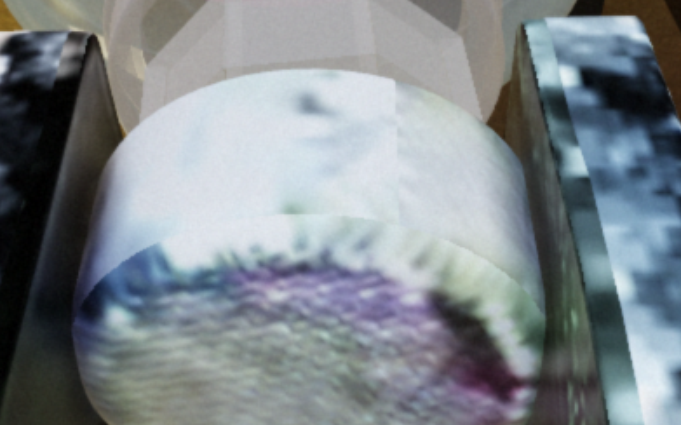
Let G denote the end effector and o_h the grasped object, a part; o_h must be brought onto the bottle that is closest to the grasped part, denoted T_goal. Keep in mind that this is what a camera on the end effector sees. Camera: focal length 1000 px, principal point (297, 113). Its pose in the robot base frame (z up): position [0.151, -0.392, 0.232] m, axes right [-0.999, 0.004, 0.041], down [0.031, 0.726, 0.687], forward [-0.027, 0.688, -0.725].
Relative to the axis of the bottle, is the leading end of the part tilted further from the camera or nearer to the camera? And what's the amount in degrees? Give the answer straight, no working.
Further, 2°
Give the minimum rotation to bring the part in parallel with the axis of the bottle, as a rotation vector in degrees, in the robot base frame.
[-1, -4, 0]
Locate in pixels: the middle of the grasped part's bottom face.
(314, 235)
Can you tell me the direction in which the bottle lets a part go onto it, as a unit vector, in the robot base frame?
[0.00, 0.00, -1.00]
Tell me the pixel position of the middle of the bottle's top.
(314, 186)
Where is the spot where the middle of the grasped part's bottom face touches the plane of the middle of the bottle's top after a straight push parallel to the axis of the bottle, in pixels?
(313, 214)
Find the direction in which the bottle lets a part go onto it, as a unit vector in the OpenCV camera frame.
[-0.04, -0.69, 0.73]
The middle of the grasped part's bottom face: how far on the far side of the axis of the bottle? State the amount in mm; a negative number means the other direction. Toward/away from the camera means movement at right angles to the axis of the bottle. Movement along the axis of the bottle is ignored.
3
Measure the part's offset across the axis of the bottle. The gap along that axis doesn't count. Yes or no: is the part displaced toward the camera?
No
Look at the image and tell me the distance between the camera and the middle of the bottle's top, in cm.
6.1 cm
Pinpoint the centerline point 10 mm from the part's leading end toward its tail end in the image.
(310, 378)
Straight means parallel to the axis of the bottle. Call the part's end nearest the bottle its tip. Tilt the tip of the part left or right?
Left
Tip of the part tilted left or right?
Right
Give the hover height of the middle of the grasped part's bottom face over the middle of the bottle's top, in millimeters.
2 mm
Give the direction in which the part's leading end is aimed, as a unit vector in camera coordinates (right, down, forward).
[0.03, -0.67, 0.74]
